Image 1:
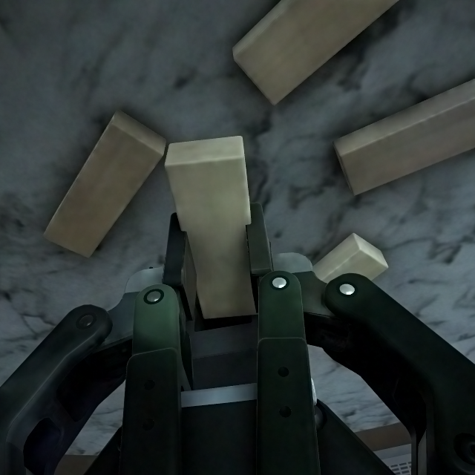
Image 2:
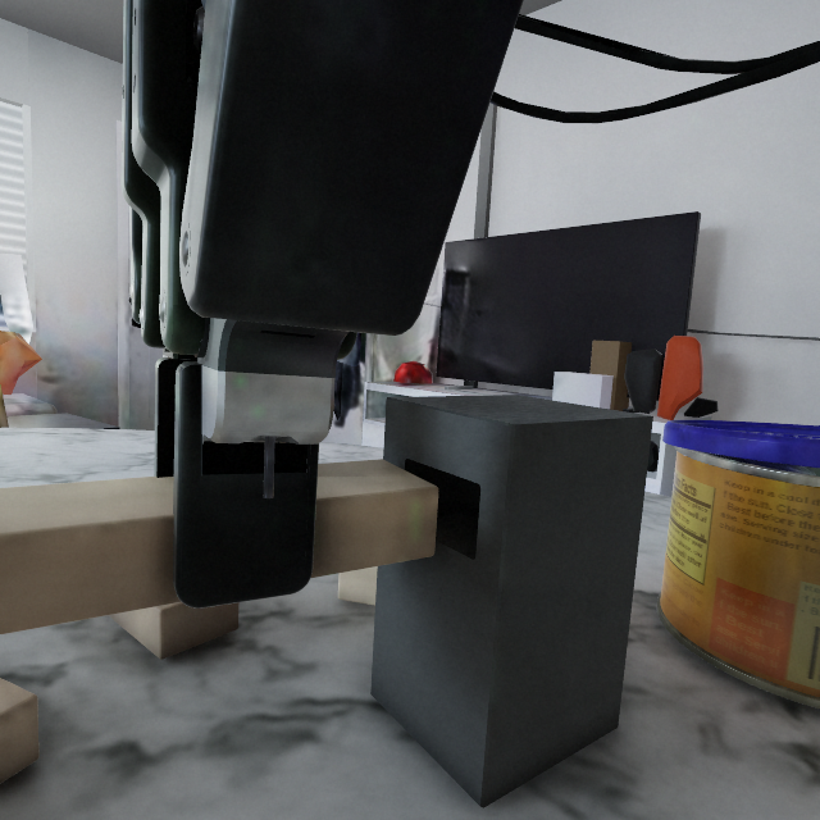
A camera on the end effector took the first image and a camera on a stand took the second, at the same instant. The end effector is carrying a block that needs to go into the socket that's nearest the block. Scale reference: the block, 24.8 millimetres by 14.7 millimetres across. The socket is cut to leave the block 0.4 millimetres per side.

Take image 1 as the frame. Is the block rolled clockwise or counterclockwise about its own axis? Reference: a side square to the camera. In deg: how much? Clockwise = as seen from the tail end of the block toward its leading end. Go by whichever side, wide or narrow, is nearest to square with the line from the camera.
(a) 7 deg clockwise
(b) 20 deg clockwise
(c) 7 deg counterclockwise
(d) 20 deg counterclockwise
a
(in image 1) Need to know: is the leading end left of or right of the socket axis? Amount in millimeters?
right, 5.2 mm
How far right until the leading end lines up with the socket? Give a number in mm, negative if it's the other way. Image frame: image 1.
-5.2
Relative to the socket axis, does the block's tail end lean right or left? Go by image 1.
right
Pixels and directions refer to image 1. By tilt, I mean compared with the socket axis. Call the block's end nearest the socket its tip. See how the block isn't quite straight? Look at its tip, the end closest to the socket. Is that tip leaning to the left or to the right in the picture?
Left
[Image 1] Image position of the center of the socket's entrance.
(222, 313)
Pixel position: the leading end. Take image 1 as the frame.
(232, 304)
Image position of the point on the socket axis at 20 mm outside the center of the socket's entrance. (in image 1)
(211, 283)
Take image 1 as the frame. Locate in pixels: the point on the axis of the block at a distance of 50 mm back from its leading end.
(215, 213)
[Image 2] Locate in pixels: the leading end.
(407, 503)
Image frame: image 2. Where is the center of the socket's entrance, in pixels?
(437, 505)
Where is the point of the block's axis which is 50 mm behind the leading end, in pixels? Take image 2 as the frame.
(158, 534)
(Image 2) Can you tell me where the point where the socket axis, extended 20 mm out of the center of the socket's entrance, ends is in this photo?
(357, 518)
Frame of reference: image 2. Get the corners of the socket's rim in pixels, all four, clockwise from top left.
(405, 457), (481, 484), (475, 560), (401, 522)
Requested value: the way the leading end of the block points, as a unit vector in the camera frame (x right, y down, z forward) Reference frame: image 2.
[0.87, -0.02, 0.50]
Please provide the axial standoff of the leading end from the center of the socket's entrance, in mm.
4.1 mm
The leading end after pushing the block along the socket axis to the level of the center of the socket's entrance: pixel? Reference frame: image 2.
(422, 501)
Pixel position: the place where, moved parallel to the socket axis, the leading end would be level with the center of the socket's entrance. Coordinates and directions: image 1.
(234, 310)
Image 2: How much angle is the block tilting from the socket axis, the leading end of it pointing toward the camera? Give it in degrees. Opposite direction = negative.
6
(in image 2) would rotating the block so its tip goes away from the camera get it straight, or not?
yes
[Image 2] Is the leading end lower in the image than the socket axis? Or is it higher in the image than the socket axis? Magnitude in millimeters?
higher, 1.4 mm
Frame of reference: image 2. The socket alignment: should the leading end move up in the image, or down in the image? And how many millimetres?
down, 1.4 mm
